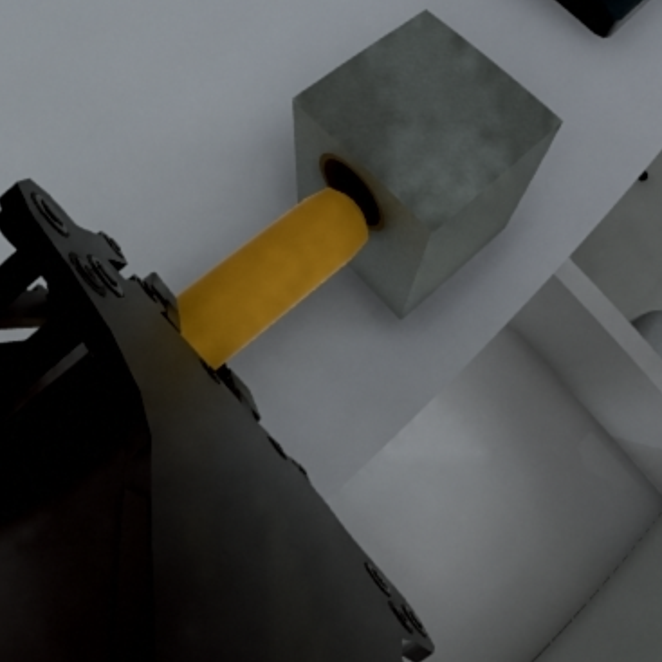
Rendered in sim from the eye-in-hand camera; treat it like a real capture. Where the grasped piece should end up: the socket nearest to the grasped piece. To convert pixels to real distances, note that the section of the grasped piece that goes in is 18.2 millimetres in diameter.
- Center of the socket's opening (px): (351, 192)
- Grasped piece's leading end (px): (352, 210)
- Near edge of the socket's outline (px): (363, 182)
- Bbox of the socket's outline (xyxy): [324, 158, 379, 225]
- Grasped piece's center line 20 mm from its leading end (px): (288, 260)
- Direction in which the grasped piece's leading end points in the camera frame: [0.77, -0.61, 0.16]
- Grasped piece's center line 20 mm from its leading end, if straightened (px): (288, 260)
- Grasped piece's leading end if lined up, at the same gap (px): (343, 198)
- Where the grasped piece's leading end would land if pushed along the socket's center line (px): (359, 204)
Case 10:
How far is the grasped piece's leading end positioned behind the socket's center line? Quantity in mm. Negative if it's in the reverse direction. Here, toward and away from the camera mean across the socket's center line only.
0
